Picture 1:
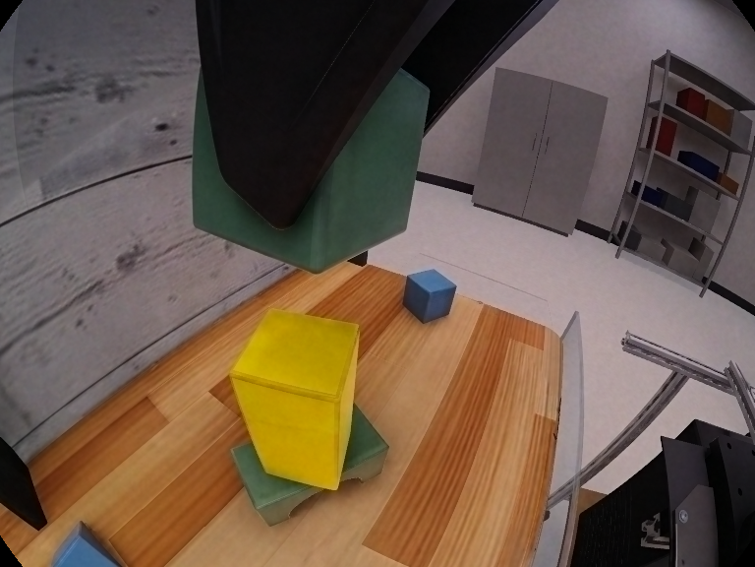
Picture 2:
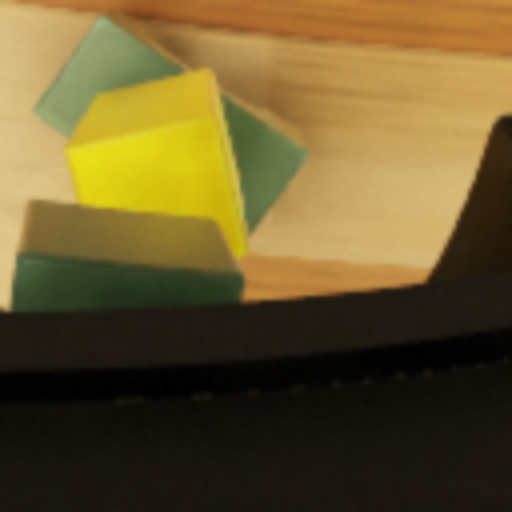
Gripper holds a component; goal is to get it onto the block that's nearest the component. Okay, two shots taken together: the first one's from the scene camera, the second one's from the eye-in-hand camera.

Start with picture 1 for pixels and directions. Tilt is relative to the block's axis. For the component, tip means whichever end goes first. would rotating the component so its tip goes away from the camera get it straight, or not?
yes
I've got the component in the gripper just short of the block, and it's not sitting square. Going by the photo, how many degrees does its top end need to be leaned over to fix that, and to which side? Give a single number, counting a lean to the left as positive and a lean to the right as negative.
4°
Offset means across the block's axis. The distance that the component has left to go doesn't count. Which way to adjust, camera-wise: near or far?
Far.
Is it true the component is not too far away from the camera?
Yes
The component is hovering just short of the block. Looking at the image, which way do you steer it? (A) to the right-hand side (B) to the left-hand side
B
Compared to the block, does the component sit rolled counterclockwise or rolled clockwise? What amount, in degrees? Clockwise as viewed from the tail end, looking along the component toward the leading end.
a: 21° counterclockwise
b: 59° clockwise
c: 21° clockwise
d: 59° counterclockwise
c
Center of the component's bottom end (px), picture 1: (302, 229)
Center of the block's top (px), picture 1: (298, 346)
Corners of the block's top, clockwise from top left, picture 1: (269, 306), (360, 322), (339, 400), (226, 372)
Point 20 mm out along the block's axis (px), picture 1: (294, 281)
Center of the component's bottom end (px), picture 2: (111, 295)
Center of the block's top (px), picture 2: (156, 203)
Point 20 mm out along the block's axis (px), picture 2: (150, 233)
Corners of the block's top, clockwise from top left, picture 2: (61, 146), (215, 111), (249, 256), (97, 289)
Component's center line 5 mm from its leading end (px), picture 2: (112, 306)
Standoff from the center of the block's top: 35.7 mm
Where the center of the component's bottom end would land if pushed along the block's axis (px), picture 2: (127, 232)
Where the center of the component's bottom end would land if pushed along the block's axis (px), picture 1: (307, 367)
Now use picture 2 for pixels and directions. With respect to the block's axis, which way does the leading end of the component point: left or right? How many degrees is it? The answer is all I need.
Left, 6°
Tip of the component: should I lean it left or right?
Right.
